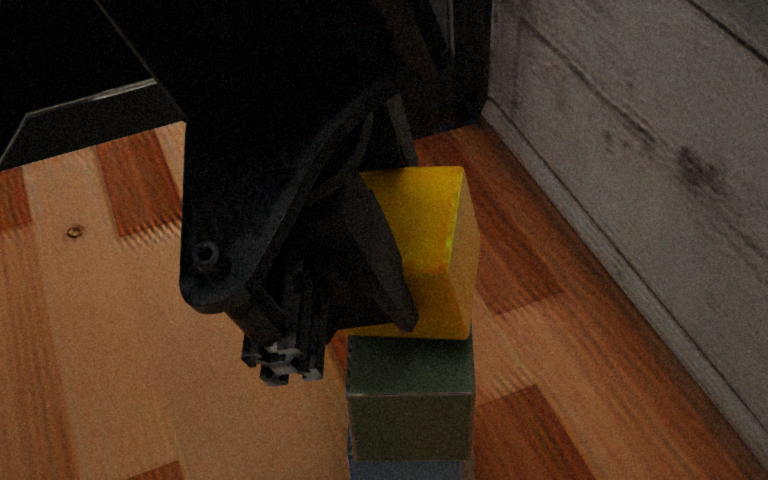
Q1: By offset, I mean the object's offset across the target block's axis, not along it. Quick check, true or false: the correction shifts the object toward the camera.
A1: True

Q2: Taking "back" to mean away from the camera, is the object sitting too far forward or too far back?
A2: too far back

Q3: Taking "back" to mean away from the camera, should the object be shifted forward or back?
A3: forward

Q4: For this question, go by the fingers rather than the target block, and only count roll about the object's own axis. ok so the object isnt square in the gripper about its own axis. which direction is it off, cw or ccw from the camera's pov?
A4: cw

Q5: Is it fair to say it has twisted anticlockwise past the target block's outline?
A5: No

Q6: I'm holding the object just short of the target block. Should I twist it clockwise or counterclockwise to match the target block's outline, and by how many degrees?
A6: Counterclockwise, 10 degrees.

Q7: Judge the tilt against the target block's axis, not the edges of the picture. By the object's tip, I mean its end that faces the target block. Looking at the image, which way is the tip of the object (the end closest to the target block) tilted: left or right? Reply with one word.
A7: right

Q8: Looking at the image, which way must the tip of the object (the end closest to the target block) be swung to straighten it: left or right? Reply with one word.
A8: left

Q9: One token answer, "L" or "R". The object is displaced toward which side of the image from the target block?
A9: R

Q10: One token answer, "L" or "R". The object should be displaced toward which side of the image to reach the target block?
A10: L

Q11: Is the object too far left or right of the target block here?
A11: right

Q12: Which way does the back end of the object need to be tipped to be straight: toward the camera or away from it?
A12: The back end needs to be tipped away from the camera.

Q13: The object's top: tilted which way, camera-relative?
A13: Toward the camera.
